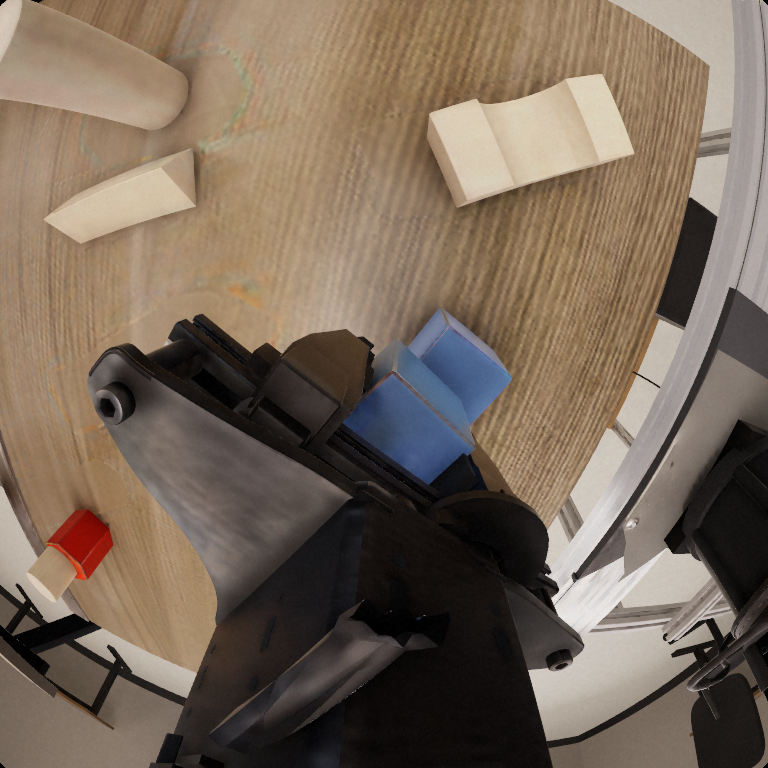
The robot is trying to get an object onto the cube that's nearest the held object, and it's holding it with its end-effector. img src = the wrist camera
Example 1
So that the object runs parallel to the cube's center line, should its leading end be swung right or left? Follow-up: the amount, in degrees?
0°
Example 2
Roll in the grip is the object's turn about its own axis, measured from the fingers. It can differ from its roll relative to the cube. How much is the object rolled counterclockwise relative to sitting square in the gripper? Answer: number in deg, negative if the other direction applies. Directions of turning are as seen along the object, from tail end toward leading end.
-5
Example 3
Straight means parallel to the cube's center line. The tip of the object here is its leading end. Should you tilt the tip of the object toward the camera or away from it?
toward
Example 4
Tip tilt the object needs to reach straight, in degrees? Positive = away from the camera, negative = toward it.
-2°
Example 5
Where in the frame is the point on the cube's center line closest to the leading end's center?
(454, 394)
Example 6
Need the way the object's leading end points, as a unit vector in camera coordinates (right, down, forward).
[0.06, -0.36, 0.93]
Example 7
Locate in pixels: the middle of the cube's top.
(452, 387)
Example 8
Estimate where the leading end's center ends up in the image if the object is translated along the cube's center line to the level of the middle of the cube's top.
(396, 393)
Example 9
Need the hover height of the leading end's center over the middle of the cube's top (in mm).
5.1 mm
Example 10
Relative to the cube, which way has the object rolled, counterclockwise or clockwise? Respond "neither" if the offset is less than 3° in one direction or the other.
Clockwise
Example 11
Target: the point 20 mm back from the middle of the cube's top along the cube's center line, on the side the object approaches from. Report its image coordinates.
(460, 417)
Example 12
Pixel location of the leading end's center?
(395, 400)
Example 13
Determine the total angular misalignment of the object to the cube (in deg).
2°
